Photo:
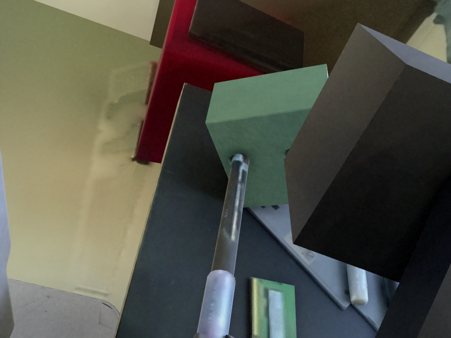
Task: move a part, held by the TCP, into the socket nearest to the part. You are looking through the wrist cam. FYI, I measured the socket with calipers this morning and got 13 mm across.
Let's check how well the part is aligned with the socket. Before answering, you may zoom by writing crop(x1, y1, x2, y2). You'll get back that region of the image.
crop(200, 110, 300, 210)
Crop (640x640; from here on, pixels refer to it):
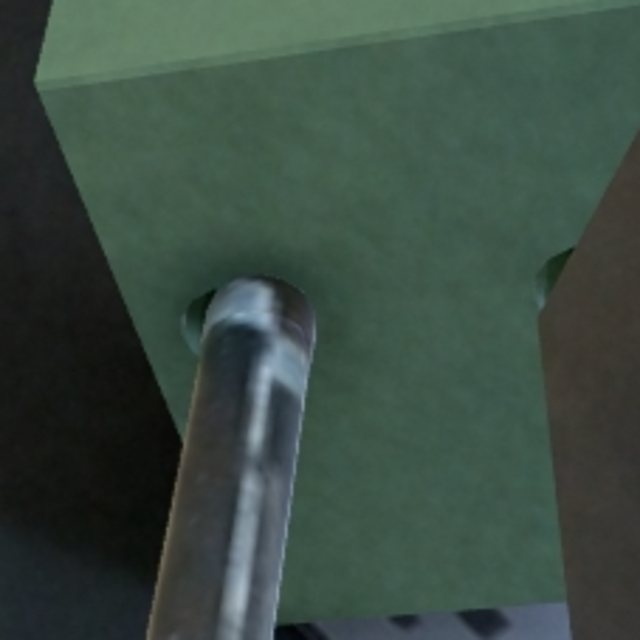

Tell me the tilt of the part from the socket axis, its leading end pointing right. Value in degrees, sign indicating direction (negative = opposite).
+1

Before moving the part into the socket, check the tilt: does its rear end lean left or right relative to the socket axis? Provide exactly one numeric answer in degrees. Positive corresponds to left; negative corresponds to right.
+1

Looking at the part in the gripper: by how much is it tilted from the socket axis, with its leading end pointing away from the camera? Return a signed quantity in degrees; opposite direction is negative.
+10

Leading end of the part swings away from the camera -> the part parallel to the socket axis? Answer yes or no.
no

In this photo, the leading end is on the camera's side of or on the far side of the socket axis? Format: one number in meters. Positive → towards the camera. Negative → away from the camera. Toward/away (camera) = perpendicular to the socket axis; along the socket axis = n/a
+0.0061

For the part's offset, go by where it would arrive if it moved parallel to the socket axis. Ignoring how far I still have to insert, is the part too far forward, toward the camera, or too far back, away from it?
It's too far forward.
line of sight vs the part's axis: 36 degrees
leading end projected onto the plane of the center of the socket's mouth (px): (265,292)
